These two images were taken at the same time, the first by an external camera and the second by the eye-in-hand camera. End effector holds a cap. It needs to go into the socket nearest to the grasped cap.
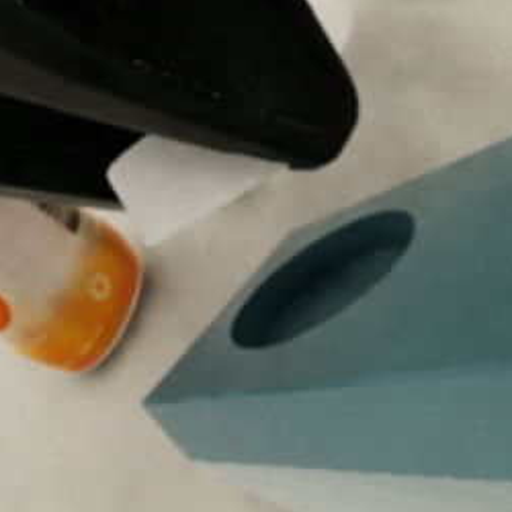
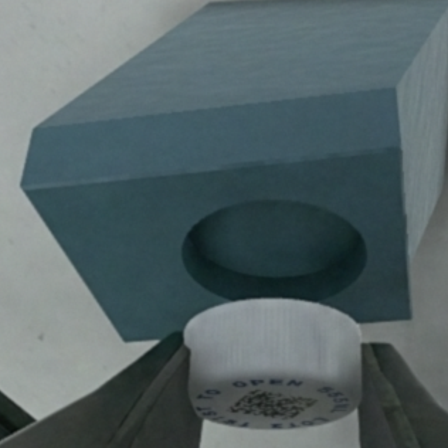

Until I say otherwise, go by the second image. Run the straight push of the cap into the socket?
Not yet. Tilt the cap's rear end 7° toward the camera, pivoting on its leading end. Move the cap 3.8 mm away from the camera. Then guide it straight in.
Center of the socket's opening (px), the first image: (316, 275)
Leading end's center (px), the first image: (233, 194)
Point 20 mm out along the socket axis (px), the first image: (244, 175)
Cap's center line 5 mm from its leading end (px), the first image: (216, 165)
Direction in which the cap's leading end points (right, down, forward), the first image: [0.51, 0.85, 0.14]
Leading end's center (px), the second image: (272, 336)
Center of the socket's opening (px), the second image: (274, 258)
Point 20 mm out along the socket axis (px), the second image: (273, 352)
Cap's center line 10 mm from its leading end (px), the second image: (272, 391)
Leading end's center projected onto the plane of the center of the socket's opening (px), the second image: (273, 246)
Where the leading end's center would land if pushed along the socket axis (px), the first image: (303, 290)
